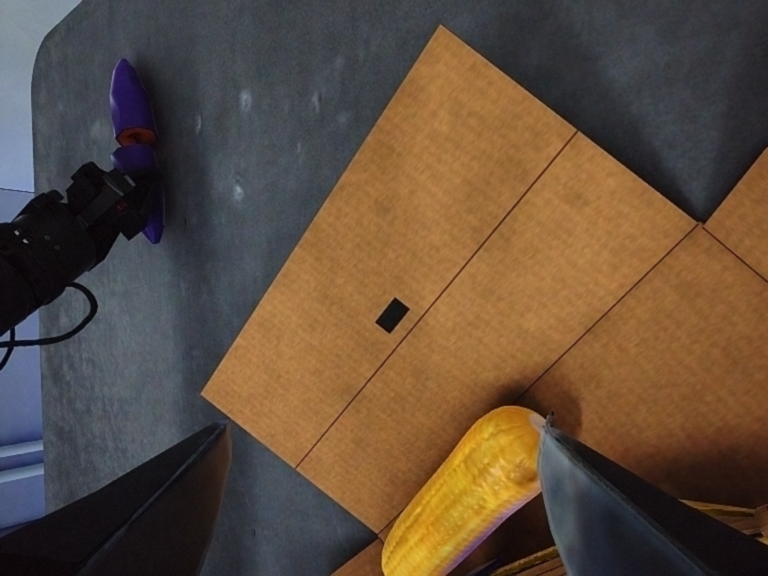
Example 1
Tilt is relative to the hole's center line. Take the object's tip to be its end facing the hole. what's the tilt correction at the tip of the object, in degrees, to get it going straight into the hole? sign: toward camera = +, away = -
-5°
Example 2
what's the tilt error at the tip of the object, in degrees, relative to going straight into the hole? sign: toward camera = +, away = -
+5°
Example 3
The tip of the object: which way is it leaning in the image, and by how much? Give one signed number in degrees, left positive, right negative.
3°
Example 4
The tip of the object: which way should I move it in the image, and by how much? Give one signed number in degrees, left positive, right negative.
-3°
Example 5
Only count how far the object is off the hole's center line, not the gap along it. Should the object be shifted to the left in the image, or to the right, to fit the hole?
It should be shifted to the right.
